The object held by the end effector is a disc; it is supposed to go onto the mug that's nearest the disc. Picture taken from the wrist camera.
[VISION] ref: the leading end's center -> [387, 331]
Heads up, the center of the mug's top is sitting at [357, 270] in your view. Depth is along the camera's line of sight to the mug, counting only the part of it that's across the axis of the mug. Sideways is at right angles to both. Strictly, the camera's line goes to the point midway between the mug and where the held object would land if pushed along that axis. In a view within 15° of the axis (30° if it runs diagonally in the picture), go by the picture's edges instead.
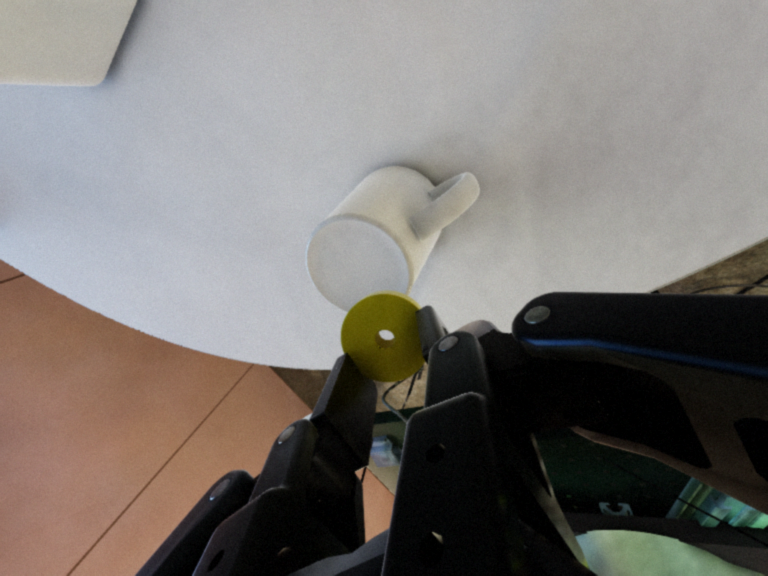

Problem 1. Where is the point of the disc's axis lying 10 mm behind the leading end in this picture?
[385, 338]

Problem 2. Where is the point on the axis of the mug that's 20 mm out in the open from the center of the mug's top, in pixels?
[343, 289]

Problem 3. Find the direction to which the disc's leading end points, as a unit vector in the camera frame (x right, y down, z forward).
[0.12, -0.13, 0.98]

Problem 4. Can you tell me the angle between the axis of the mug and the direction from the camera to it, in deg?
34°

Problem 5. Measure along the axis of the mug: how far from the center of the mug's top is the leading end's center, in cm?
3.79 cm

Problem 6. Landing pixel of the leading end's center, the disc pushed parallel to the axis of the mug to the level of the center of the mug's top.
[403, 287]

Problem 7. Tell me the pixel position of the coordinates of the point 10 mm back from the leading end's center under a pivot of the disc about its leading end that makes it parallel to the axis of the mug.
[381, 347]

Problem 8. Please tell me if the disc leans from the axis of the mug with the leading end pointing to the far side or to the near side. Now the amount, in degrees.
Far side, 25°
